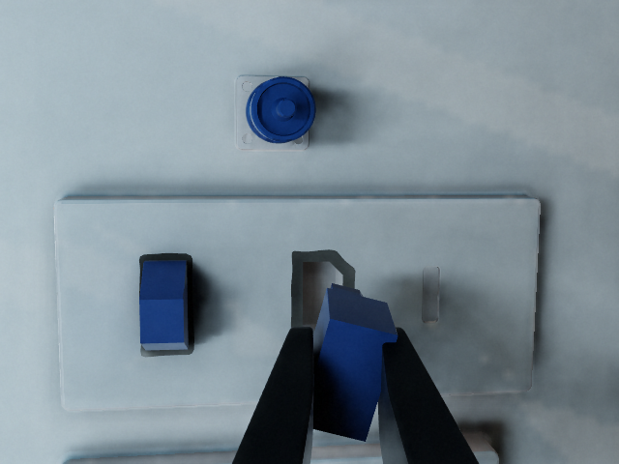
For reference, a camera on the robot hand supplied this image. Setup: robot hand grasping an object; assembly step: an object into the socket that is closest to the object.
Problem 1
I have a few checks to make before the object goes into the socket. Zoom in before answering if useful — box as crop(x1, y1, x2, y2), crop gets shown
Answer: crop(200, 220, 390, 410)
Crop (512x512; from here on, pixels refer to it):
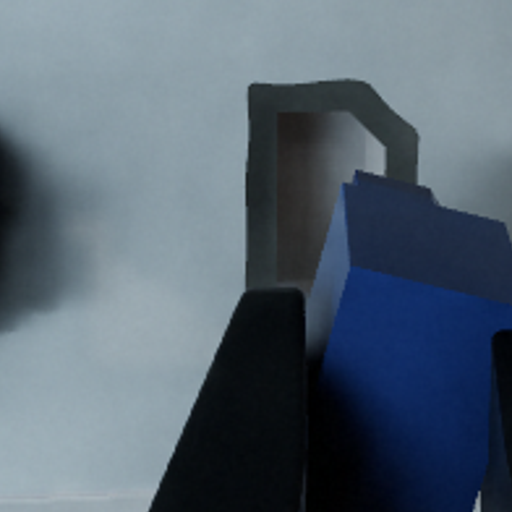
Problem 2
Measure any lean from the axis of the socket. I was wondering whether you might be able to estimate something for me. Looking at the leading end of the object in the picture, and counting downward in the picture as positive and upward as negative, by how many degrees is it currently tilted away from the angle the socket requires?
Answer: -7.4°
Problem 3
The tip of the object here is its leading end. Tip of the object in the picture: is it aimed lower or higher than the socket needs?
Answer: higher
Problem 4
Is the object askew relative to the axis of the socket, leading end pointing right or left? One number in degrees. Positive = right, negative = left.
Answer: 8.0
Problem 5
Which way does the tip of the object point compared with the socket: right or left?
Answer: Right
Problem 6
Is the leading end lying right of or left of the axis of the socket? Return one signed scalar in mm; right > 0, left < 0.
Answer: -0.2
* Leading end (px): [377, 279]
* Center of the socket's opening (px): [331, 211]
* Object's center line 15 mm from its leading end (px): [385, 361]
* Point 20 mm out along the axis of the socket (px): [370, 267]
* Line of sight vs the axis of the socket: 15.5 degrees
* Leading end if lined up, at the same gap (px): [379, 280]
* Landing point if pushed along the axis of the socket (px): [329, 211]
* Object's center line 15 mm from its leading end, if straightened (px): [416, 334]
